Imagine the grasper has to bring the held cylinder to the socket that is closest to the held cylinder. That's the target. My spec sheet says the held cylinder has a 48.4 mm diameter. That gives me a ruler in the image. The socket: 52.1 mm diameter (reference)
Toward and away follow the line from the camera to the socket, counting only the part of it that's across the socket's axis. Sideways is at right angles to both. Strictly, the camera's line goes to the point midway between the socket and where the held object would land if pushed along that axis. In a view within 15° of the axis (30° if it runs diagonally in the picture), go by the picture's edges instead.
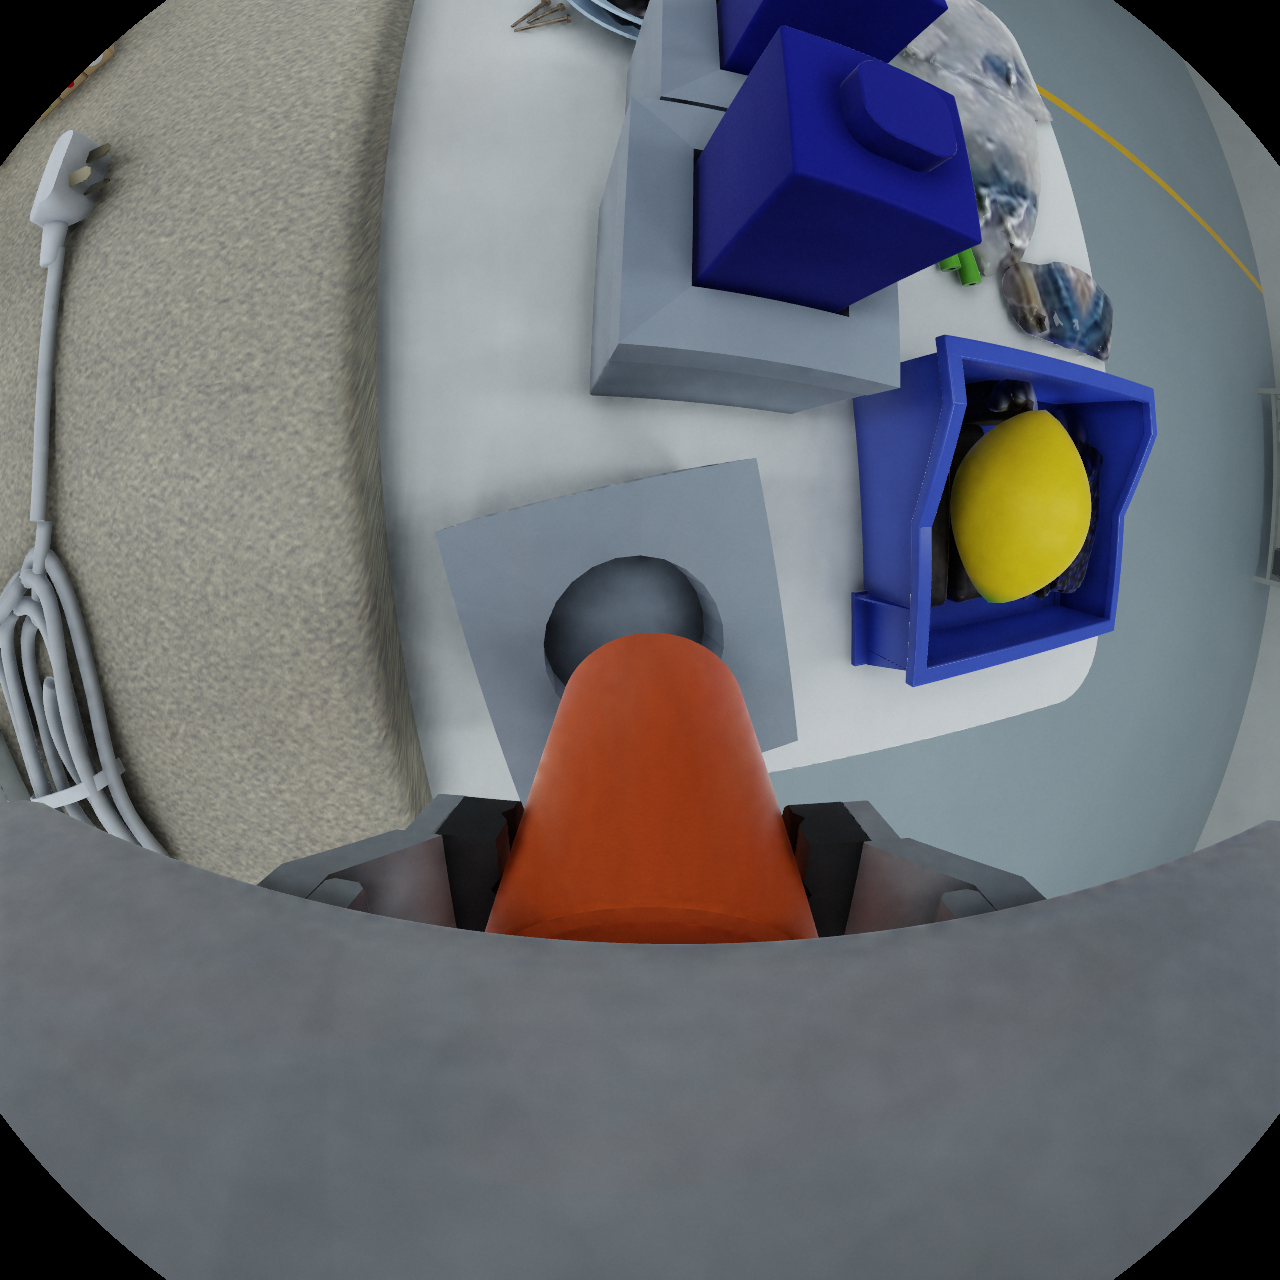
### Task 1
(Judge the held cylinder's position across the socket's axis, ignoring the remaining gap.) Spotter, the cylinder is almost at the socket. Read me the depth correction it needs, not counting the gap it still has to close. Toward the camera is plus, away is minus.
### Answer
+13.0 mm
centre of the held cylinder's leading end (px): (652, 718)
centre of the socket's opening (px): (636, 648)
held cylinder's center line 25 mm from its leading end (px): (652, 771)
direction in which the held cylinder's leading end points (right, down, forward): [0.02, -0.34, 0.94]
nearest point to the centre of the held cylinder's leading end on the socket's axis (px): (649, 667)
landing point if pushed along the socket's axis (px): (639, 695)
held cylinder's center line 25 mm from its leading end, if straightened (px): (676, 762)
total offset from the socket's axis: 14.4 mm
